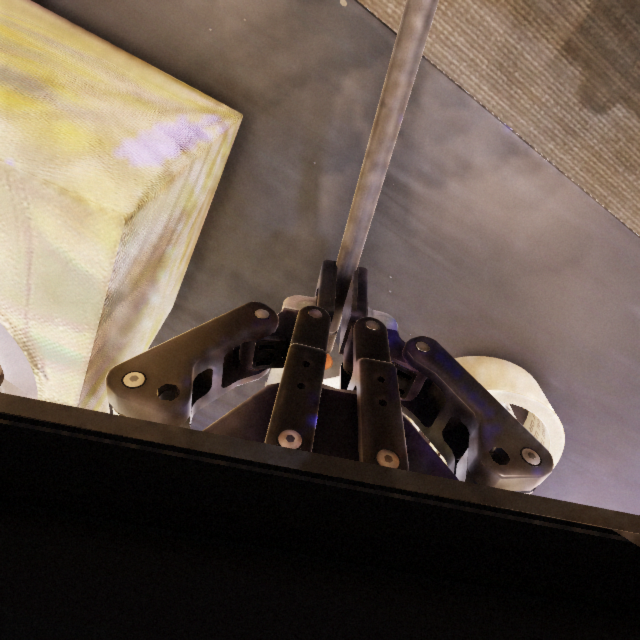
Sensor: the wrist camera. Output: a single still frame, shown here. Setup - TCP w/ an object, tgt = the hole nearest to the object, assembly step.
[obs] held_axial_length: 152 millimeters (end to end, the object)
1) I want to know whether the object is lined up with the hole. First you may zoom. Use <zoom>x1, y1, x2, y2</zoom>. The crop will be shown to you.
<zoom>250, 300, 350, 400</zoom>
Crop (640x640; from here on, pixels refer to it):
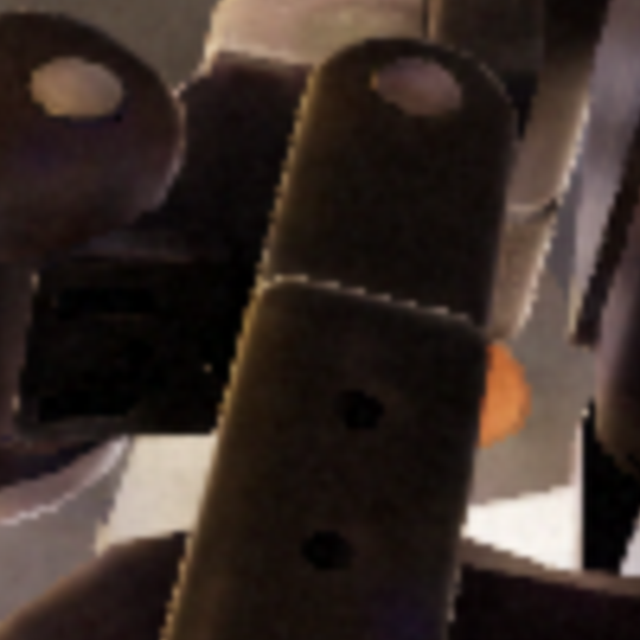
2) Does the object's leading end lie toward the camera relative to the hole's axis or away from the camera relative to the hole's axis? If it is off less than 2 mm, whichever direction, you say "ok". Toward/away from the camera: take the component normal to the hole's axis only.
away
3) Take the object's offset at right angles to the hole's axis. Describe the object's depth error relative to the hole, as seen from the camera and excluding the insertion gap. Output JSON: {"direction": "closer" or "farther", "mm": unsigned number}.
{"direction": "farther", "mm": 4.8}
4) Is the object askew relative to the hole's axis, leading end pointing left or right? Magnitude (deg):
6° right
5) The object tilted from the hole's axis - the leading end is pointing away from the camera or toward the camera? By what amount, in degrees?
3° toward
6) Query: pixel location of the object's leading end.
(466, 311)
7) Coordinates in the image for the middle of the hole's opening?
(441, 376)
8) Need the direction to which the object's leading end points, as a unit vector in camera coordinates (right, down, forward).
[-0.20, 0.74, 0.64]
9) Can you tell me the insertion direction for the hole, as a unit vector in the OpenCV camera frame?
[-0.28, 0.67, 0.68]
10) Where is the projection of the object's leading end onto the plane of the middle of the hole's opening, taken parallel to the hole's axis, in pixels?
(456, 332)
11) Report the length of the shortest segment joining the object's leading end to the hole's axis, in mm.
4.9
